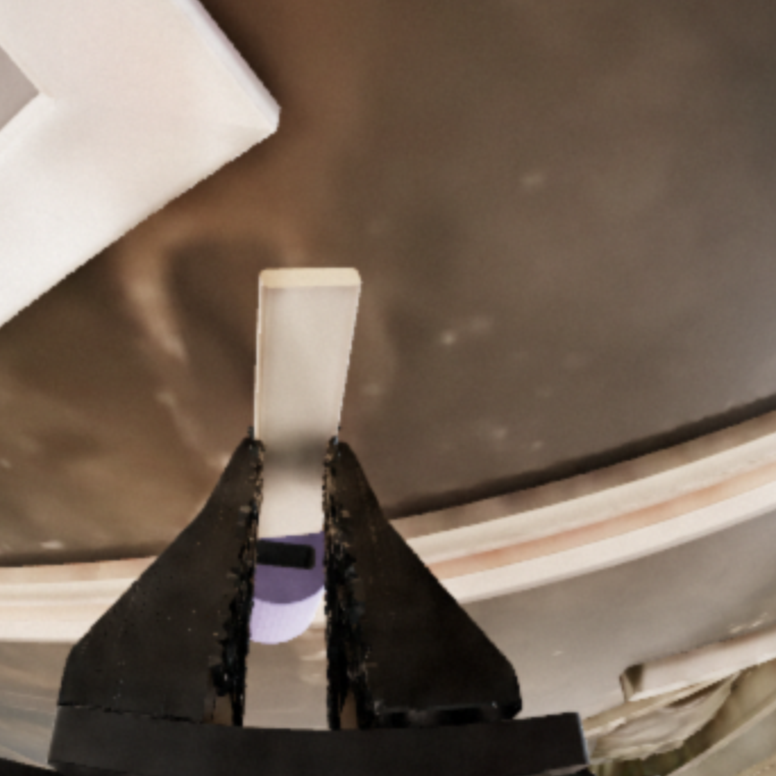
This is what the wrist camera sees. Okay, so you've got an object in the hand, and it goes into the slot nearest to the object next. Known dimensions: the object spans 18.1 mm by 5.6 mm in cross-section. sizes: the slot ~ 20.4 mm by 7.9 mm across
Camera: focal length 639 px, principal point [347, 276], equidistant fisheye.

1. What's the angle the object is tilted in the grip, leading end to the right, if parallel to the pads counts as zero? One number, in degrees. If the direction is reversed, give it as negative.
-1
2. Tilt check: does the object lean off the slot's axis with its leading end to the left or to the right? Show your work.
Leading end at [286, 526]
50 mm back along its center line: [298, 397]
If it were straight, that would be at [319, 402]
The difference has a component of 21.2 px to the left
At about 4.76 px/mm, that's 21.2 / 4.76 = 4.5 mm
Its back end leans asin(4.5 / 50) = 5° that way, so its leading end points to the right
Answer: Right
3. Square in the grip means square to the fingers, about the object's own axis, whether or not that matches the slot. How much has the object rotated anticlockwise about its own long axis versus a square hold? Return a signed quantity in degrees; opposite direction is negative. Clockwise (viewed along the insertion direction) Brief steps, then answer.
Across its leading end, its midline runs from [253, 529] to [320, 523]
Square in the fingers, that would run from [252, 524] to [320, 528]
So it's rolled about 11° anticlockwise
Answer: +11
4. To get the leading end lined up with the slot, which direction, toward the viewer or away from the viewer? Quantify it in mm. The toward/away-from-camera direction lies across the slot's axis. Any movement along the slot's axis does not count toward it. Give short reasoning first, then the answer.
Leading end at [286, 526], slot at [278, 554]
Gap along the axis ≈ 20.5 mm
Pushed straight in, it lands at [277, 562]
Its miss has a component of 8.0 px toward the viewer
Scale that way ≈ 2.88 px/mm
Offset = 8.0 / 2.88 = 2.8 mm
Answer: Away, 2.8 mm
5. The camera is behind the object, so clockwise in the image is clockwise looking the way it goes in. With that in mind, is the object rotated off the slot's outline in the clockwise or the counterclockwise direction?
It's rotated off in the counterclockwise direction.
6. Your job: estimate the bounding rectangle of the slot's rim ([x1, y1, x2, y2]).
[242, 538, 312, 569]
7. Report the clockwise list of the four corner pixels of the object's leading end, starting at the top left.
[251, 521], [318, 515], [322, 532], [254, 538]
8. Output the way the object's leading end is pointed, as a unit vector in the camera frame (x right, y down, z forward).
[-0.12, 0.82, 0.56]
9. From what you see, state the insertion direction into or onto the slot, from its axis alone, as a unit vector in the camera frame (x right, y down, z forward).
[-0.20, 0.80, 0.57]
